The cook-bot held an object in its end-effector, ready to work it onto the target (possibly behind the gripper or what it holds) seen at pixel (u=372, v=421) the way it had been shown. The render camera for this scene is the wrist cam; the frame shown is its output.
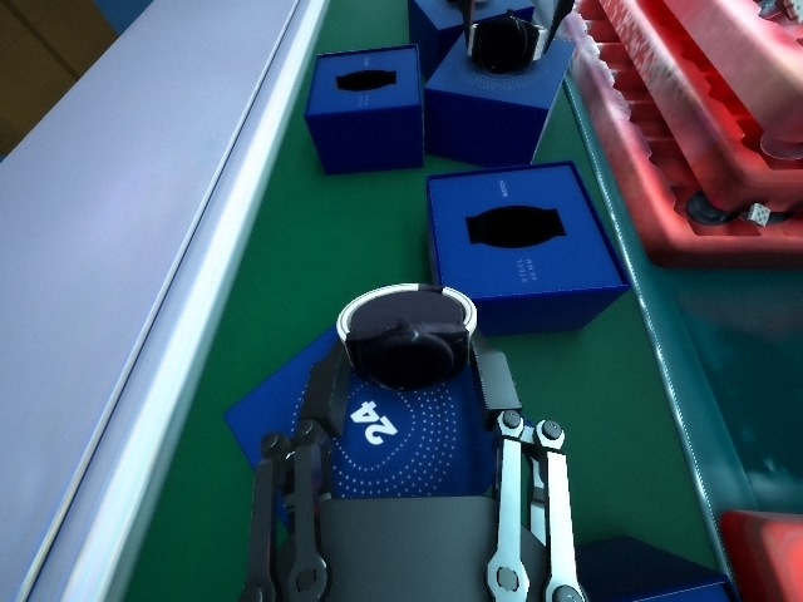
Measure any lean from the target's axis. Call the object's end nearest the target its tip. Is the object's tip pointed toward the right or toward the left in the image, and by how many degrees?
Toward the right, 2°

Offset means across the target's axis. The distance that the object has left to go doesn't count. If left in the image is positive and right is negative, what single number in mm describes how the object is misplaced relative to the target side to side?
-23 mm

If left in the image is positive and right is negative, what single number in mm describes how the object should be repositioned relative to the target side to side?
+23 mm

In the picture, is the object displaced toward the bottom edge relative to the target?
No

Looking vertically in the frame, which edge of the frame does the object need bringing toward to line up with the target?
The bottom edge

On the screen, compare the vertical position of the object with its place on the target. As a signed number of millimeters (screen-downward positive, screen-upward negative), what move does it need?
+16 mm

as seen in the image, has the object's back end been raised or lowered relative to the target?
it's been raised.

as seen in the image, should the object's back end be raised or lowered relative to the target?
it should be lowered.
